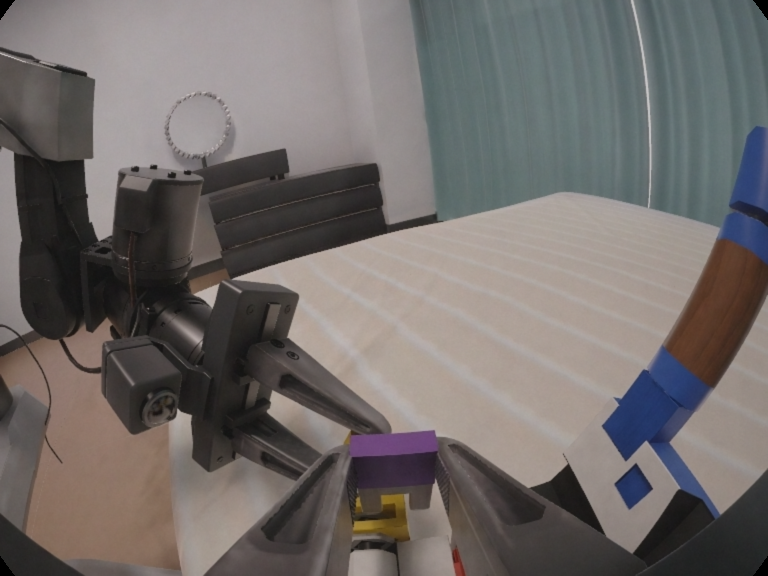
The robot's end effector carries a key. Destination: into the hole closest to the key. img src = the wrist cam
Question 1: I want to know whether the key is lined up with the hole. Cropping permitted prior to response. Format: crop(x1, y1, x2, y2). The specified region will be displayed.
crop(280, 376, 480, 576)
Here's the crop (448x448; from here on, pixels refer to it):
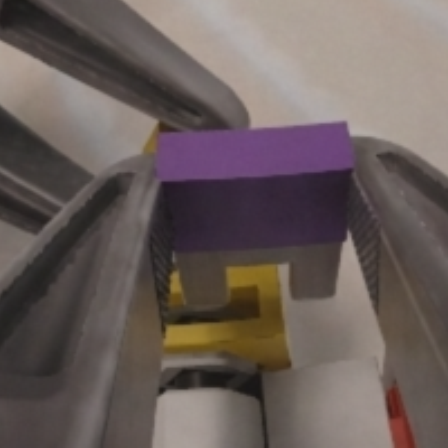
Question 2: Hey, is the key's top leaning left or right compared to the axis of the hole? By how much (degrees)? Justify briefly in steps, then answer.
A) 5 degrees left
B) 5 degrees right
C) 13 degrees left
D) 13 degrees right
Bottom at [259, 300]
30 mm back along its center line: [256, 206]
If it were straight, that would be at [238, 208]
The difference has a component of 17.6 px right
At about 7.47 px/mm, that's 17.6 / 7.47 = 2.4 mm
Its top leans asin(2.4 / 30) = 5° that way, so its bottom points left
=> B
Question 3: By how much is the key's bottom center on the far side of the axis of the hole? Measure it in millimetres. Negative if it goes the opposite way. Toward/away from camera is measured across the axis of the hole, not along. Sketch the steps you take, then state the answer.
Bottom at [259, 300], hole at [185, 308]
Gap along the axis ≈ 2.5 mm
Pushed straight in, it lands at [261, 306]
Its miss has a component of 19.1 px towards the camera
Scale that way ≈ 5.01 px/mm
Offset = 19.1 / 5.01 = 3.8 mm
=> -3.8
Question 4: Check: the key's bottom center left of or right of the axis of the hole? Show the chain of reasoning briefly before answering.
Bottom at [259, 300], hole at [185, 308]
Gap along the axis ≈ 2.5 mm
Pushed straight in, it lands at [261, 306]
Its miss has a component of 72.1 px right
Scale that way ≈ 5.98 px/mm
Offset = 72.1 / 5.98 = 12.1 mm
=> Right
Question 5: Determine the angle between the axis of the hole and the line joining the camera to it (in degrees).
27 degrees
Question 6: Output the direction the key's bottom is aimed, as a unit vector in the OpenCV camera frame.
[0.04, 0.91, 0.41]
